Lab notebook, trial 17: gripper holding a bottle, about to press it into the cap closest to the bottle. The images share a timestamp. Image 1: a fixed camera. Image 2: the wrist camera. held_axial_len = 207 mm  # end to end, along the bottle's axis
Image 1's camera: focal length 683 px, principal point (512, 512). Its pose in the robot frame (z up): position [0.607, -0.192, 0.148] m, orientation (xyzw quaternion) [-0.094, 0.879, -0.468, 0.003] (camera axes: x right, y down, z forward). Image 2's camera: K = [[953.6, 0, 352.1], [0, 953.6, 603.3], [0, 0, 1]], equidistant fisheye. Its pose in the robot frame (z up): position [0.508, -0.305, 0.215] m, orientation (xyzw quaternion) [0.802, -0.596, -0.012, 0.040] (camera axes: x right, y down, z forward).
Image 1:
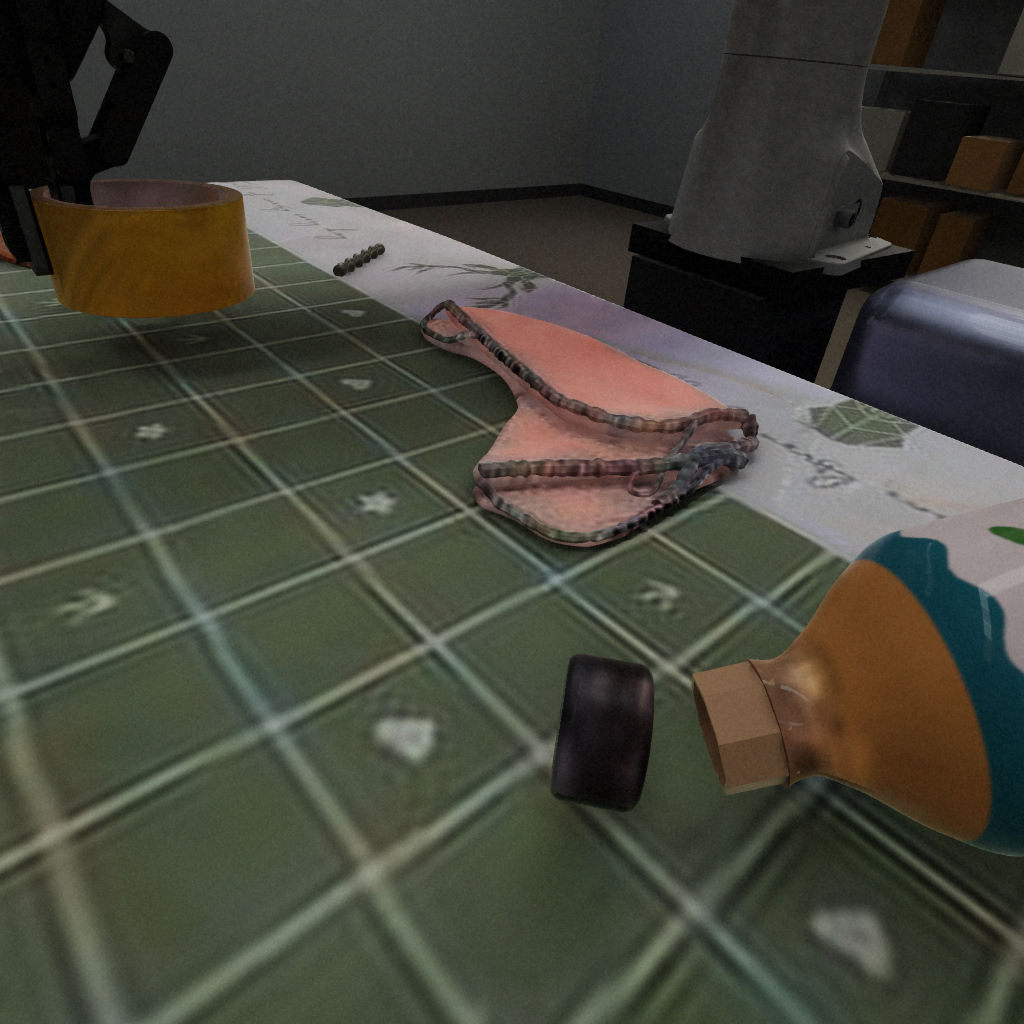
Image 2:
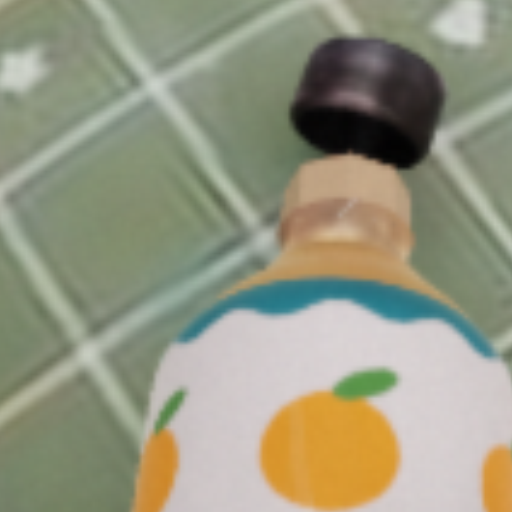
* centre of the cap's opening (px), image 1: (641, 737)
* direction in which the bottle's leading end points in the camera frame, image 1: [-0.97, 0.24, 0.09]
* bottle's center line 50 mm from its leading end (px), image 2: (333, 417)
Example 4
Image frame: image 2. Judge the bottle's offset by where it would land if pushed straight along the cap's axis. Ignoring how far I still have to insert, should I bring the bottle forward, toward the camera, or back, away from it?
I should bring it back.
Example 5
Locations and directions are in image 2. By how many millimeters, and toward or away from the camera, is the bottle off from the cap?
2.7 mm toward the camera.
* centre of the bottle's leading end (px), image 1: (708, 733)
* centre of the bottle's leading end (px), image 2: (347, 194)
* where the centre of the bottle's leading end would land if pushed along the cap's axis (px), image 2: (366, 137)
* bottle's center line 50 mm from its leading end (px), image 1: (955, 681)
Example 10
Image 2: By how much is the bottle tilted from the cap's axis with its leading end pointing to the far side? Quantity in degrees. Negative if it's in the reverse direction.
20
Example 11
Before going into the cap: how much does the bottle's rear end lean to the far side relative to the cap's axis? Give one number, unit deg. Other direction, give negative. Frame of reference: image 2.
-20
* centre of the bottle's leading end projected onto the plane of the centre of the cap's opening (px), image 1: (644, 722)
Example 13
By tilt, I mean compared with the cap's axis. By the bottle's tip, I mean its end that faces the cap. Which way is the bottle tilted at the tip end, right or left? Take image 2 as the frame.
Left
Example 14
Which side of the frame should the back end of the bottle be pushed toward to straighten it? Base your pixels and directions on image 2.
Left
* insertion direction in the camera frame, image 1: [-0.98, -0.15, 0.10]
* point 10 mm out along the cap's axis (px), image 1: (690, 746)
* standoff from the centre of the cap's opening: 13.2 mm
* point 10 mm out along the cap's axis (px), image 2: (342, 182)
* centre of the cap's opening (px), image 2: (357, 139)
